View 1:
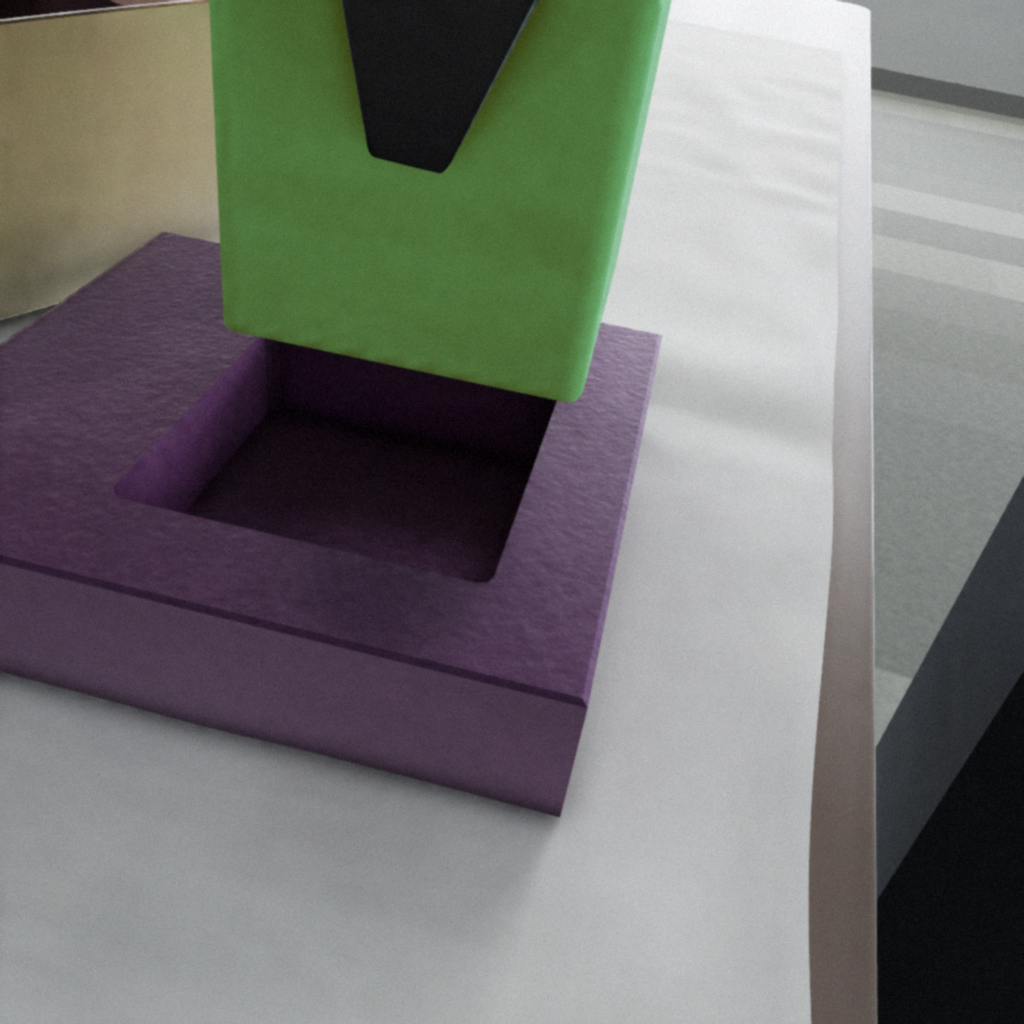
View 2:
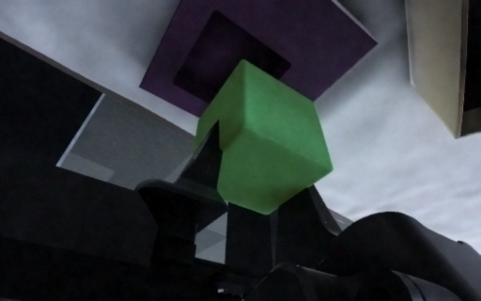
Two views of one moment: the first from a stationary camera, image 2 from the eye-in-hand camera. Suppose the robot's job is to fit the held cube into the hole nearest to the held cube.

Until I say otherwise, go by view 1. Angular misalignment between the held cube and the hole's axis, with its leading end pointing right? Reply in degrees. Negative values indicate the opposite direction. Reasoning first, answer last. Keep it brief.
Leading end at (441, 298)
20 mm back along its center line: (451, 192)
If it were straight, that would be at (449, 192)
The difference has a component of 1.8 px right
At about 5.78 px/mm, that's 1.8 / 5.78 = 0.3 mm
Its rear end leans asin(0.3 / 20) = 1° that way, so its leading end points left
=> -1
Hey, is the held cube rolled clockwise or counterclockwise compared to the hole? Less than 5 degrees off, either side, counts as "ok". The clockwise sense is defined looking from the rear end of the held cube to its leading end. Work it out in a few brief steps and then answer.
Across its leading end, its midline runs from (287, 267) to (597, 331)
Matched to the hole, that would run from (289, 265) to (597, 333)
So it's rolled about 2° counterclockwise
=> ok
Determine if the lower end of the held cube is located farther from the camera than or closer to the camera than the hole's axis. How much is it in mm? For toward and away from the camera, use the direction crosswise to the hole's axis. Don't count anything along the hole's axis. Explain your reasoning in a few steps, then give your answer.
View 1: leading end at (441, 298), hole at (361, 435)
View 2: leading end at (254, 111), hole at (230, 74)
Let g be the gap along the axis, d the offset away from view 1's camera, and s the offset to the right in view 1
s ≈ 12.7 mm
In view 1 it looks 26.0 mm out along the axis: 0.83 g + 0.55 d - 0.02 s = 26.0
In view 2 it looks 19.2 mm across the axis (right is positive): 0.97 d - 0.23 s = 19.2
Solving: g = 16.5 mm, d = 22.8 mm
=> Farther, 22.8 mm
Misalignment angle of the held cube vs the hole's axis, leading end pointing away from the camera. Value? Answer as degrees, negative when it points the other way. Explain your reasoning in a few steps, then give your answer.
If it were straight, the held cube would be seen about 65° from end-on
It's seen about 65° from end-on
Its rear end leans 65 - 65 = 0°
=> 0
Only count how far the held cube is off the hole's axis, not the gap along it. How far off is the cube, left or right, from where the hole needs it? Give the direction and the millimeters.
12.7 mm right
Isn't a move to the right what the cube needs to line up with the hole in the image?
No
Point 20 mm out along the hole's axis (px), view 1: (365, 333)
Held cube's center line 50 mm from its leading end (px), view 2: (256, 166)
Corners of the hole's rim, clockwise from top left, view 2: (214, 8), (292, 64), (241, 121), (171, 83)
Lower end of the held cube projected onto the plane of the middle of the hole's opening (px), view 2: (253, 97)
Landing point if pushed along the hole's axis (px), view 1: (434, 376)
